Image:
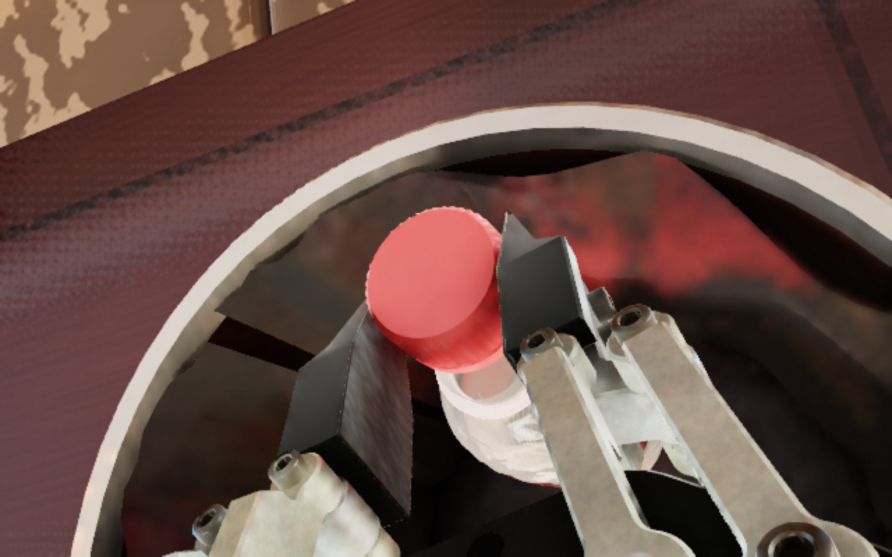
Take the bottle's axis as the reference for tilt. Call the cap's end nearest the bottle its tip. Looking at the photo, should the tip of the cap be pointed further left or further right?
It should be pointed further left.
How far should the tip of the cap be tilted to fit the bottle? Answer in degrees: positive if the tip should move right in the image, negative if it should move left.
-5.2°
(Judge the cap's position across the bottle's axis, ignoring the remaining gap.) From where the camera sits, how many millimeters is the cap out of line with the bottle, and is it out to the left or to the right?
9.3 mm, to the right
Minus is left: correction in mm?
-9.3 mm
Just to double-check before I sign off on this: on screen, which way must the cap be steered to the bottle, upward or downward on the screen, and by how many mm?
Downward, 2.0 mm
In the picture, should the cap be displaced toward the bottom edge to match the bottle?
Yes
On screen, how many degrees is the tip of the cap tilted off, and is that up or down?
7.9°, down
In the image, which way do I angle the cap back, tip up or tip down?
Tip up
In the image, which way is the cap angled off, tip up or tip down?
Tip down
